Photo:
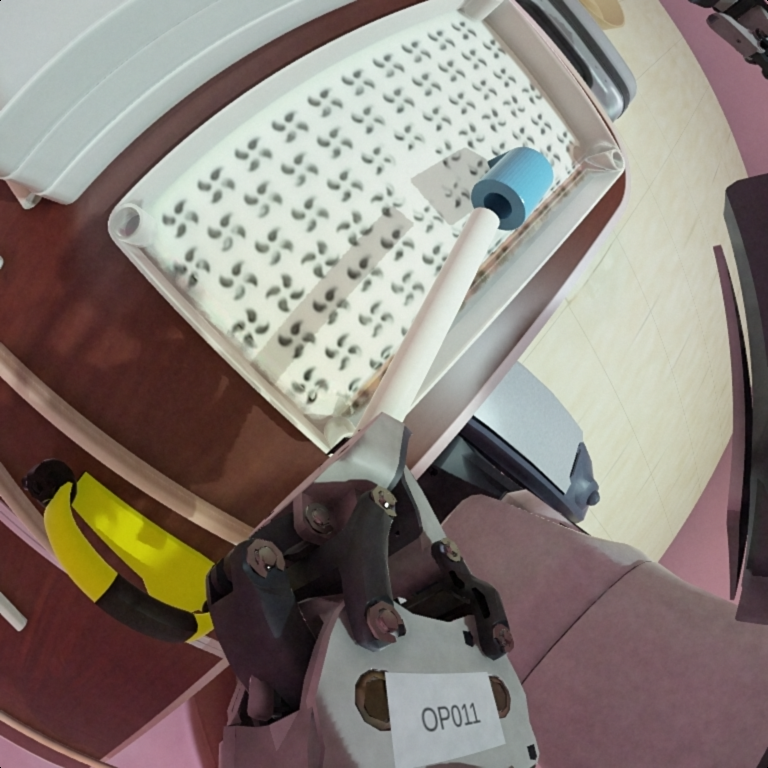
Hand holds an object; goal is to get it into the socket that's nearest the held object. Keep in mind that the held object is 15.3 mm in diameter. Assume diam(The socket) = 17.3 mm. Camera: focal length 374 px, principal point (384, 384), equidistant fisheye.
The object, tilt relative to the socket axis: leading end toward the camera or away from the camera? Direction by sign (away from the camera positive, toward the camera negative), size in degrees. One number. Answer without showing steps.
-3
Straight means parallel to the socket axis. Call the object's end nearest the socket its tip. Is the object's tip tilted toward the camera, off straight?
Yes.
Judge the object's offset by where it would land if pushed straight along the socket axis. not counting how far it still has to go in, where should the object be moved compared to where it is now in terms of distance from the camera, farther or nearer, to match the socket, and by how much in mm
farther, 3.6 mm
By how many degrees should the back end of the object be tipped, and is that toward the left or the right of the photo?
10°, toward the left.
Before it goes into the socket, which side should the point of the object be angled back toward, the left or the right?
It should be angled back toward the right.
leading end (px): (485, 218)
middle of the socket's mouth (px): (497, 206)
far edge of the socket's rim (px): (490, 214)
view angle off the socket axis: 42°
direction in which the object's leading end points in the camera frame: [0.46, -0.87, 0.20]
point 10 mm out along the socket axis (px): (489, 215)
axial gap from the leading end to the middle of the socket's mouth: 0.0179 m
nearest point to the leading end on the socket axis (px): (482, 222)
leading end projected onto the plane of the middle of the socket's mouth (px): (499, 201)
